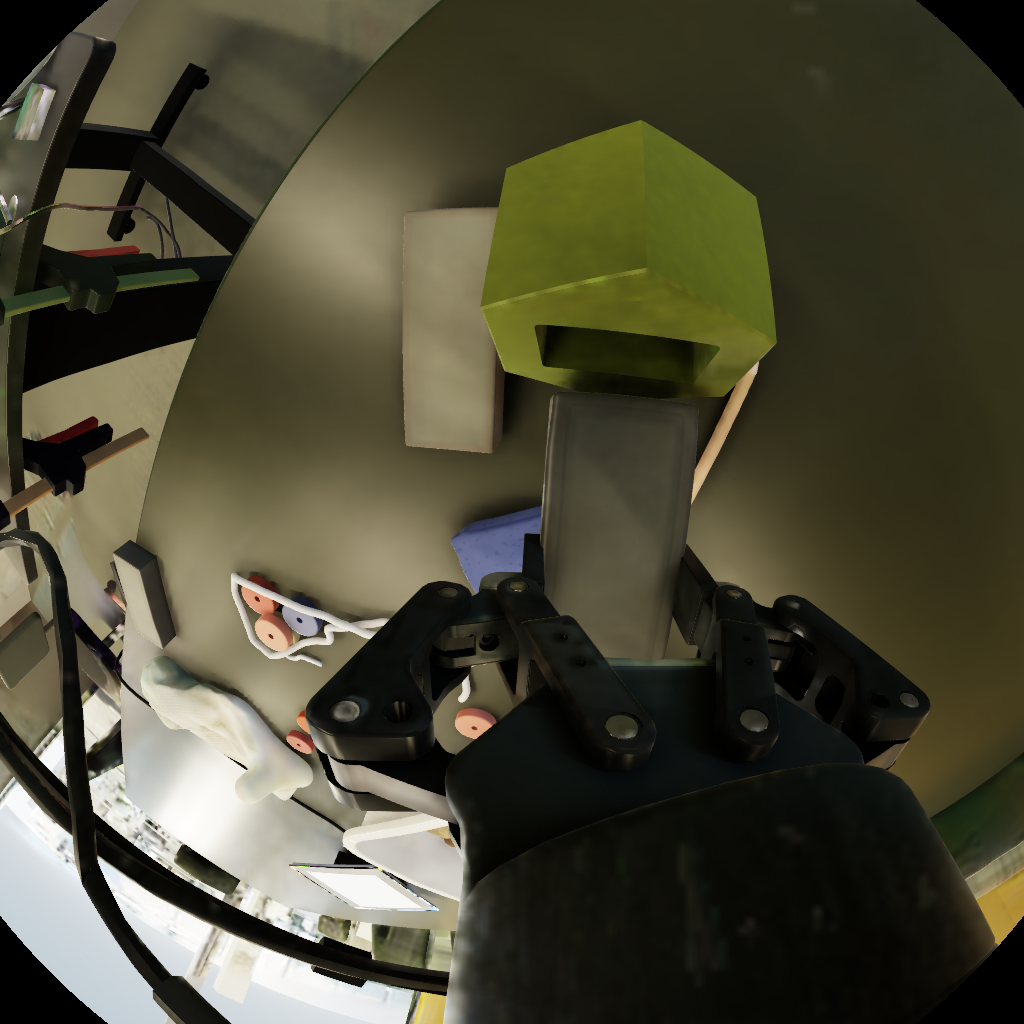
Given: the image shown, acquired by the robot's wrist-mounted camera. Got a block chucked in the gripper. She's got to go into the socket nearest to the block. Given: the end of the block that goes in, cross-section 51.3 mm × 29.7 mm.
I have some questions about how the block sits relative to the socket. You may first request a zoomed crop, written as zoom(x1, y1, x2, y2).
zoom(450, 240, 970, 760)
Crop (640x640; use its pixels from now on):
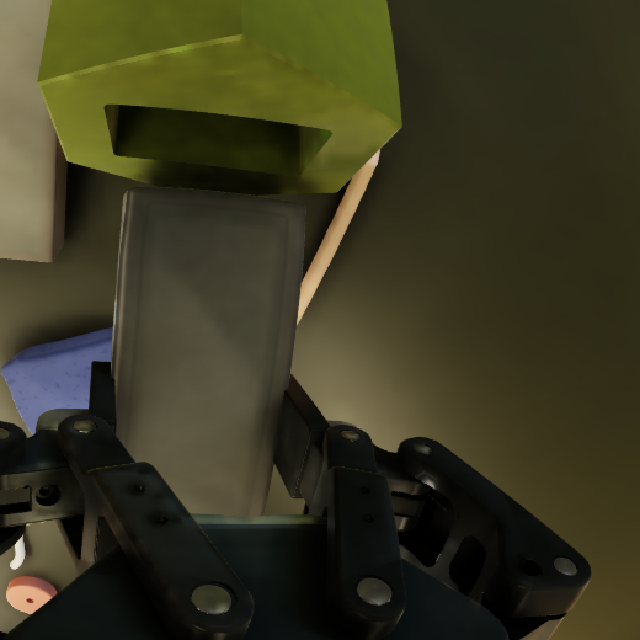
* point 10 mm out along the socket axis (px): [211, 178]
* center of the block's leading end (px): [210, 194]
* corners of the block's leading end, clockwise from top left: [128, 181], [308, 201], [275, 206], [123, 191]
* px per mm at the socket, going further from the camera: 1.6
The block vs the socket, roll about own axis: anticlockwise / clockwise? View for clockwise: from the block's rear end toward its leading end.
clockwise
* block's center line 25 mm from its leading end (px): [203, 279]
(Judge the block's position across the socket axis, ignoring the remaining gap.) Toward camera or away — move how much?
25 mm toward the camera.
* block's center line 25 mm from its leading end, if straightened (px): [204, 278]
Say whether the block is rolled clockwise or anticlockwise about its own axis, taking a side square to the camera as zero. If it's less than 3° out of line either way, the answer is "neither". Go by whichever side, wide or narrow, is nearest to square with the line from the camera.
clockwise
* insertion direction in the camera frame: [0.12, -0.99, 0.06]
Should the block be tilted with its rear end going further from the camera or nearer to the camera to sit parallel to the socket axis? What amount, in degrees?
14° nearer
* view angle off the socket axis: 65°
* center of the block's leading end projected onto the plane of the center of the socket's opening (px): [211, 177]
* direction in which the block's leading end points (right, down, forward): [0.07, -0.98, -0.17]
